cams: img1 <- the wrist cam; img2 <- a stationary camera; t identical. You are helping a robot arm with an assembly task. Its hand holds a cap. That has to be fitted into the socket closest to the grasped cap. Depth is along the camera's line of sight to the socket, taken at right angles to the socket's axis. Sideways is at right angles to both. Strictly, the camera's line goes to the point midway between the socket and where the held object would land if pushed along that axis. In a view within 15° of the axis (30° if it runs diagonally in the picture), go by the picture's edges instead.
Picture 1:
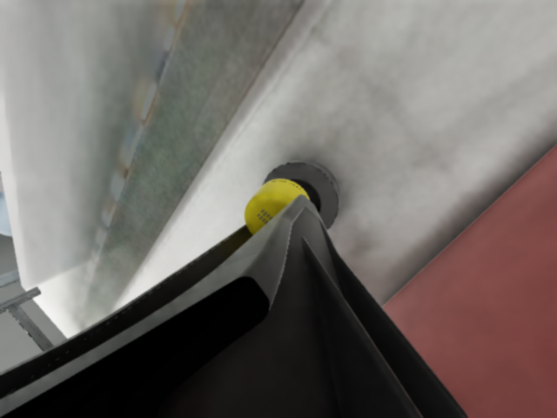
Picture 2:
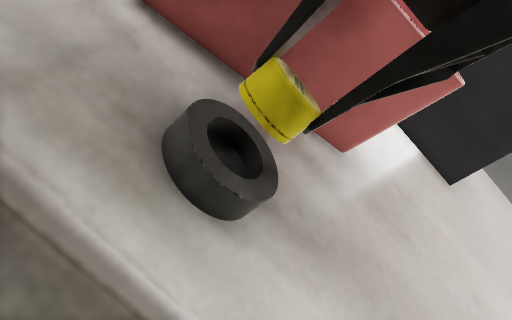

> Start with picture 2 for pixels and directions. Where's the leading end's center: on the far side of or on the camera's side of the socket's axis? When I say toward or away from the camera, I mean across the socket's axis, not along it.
Camera's side
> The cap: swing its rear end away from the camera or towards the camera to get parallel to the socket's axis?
Towards
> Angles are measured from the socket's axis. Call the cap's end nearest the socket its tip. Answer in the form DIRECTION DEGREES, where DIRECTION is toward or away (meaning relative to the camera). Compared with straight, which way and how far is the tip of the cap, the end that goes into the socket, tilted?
toward 12
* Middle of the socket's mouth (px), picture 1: (295, 203)
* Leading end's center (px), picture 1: (282, 204)
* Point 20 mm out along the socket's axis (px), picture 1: (286, 213)
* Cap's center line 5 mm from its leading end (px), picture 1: (280, 209)
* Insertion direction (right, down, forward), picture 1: [0.37, -0.33, 0.87]
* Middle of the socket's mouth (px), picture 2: (236, 147)
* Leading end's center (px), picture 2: (263, 114)
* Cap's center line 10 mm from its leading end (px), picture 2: (281, 99)
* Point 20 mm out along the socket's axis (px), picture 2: (266, 122)
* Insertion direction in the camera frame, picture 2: [-0.69, 0.53, 0.50]
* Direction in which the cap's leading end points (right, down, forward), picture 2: [-0.75, 0.58, 0.31]
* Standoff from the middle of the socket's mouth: 24.5 mm
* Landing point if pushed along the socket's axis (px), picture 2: (225, 145)
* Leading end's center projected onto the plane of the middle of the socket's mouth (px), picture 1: (295, 194)
